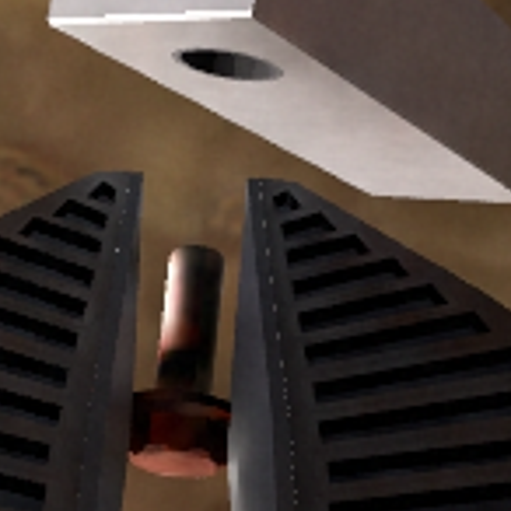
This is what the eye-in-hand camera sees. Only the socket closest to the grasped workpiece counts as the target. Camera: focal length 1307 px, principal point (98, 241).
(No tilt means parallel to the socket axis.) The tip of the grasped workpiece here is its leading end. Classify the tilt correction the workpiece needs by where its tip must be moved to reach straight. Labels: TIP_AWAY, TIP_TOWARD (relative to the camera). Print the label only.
TIP_TOWARD

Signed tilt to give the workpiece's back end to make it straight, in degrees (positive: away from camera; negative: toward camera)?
+19°

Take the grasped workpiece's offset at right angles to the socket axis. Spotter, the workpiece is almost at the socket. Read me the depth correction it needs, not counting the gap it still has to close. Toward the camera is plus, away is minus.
+8.1 mm

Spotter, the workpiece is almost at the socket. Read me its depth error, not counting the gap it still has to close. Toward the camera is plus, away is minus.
-8.1 mm

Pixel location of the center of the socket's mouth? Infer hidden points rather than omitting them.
(227, 65)

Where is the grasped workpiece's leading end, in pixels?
(198, 254)

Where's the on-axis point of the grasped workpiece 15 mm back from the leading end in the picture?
(187, 392)

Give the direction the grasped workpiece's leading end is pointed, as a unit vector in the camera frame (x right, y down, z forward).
[0.11, -0.89, 0.43]

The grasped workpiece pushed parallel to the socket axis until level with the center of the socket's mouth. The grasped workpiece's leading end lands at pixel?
(226, 85)

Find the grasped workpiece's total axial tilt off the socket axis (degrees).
20
